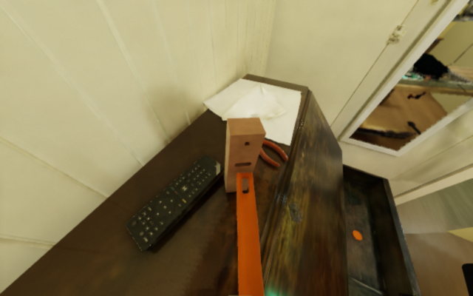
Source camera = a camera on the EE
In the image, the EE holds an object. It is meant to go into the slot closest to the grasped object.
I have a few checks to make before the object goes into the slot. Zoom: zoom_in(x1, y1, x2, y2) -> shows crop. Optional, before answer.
zoom_in(180, 140, 280, 240)
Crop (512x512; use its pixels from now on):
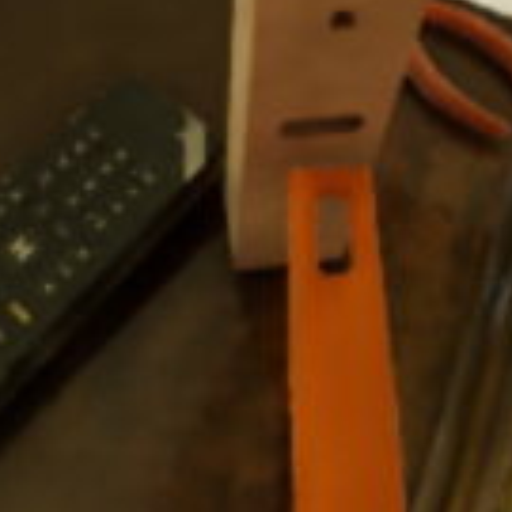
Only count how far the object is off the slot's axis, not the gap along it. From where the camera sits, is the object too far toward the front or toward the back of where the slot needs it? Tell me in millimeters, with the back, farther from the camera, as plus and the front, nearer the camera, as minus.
+9 mm
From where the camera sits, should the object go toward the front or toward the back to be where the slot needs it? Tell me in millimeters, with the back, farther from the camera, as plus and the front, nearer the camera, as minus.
-9 mm
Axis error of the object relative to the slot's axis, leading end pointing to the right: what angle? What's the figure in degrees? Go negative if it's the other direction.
+7
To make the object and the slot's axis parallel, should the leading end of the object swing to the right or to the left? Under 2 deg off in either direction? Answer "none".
left
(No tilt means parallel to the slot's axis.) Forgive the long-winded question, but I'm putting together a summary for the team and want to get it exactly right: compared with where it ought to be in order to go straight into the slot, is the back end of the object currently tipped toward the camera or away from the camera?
Toward
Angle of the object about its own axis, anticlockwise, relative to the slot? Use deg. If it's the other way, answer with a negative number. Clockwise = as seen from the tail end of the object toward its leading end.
+6
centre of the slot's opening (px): (321, 126)
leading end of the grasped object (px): (328, 171)
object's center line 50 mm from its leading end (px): (341, 357)
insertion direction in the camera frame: [-0.16, -0.74, 0.65]
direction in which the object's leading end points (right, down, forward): [-0.01, -0.69, 0.73]
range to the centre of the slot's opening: 19.2 cm
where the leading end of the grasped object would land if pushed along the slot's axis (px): (322, 144)
